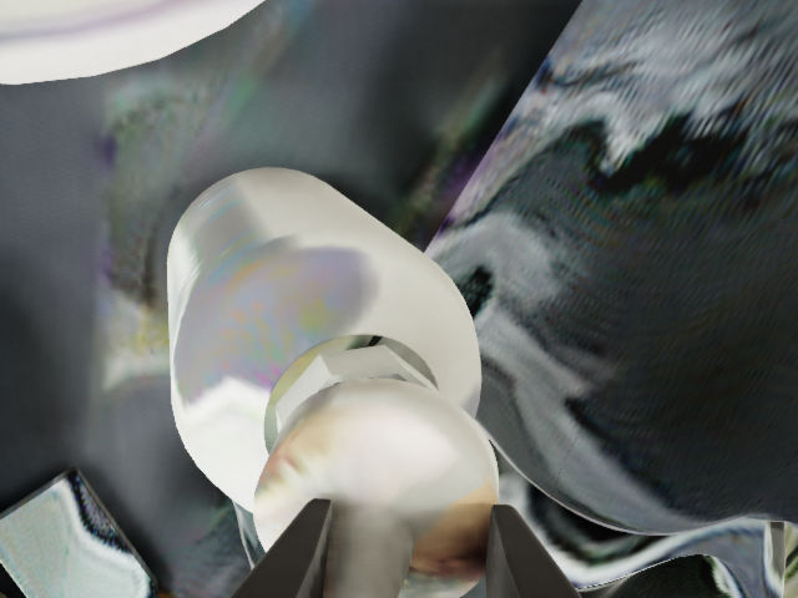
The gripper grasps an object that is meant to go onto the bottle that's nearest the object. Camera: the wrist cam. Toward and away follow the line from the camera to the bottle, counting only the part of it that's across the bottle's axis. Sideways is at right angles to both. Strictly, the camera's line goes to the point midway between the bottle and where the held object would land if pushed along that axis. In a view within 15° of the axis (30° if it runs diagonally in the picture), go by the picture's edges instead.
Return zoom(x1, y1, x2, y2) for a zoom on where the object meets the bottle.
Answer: zoom(130, 168, 560, 598)
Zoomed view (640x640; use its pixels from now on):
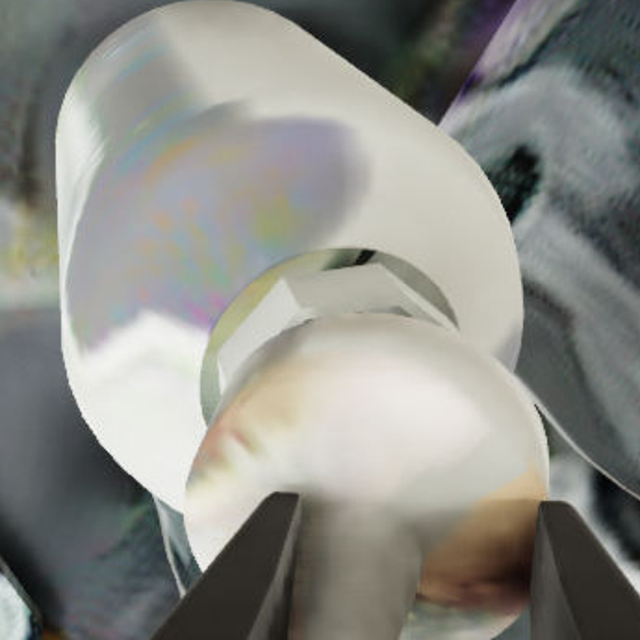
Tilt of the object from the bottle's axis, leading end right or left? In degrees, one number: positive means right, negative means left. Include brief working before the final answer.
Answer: Leading end at [380, 452]
20 mm back along its center line: [352, 586]
If it were straight, that would be at [439, 559]
The difference has a component of 90.4 px left
At about 10.72 px/mm, that's 90.4 / 10.72 = 8.4 mm
Its back end leans asin(8.4 / 20) = 25° that way, so its leading end points right
So: 25
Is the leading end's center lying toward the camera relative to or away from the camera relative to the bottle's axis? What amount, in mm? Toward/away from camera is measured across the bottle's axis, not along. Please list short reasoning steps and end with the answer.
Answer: Leading end at [380, 452], bottle at [358, 416]
Gap along the axis ≈ 8.7 mm
Pushed straight on, it lands at [359, 414]
Its miss has a component of 0.8 px toward the camera
Scale that way ≈ 7.23 px/mm
Offset = 0.8 / 7.23 = 0.1 mm
So: Toward, 0.1 mm
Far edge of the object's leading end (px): [443, 574]
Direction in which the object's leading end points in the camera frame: [0.12, -0.43, 0.90]
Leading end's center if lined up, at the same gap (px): [379, 453]
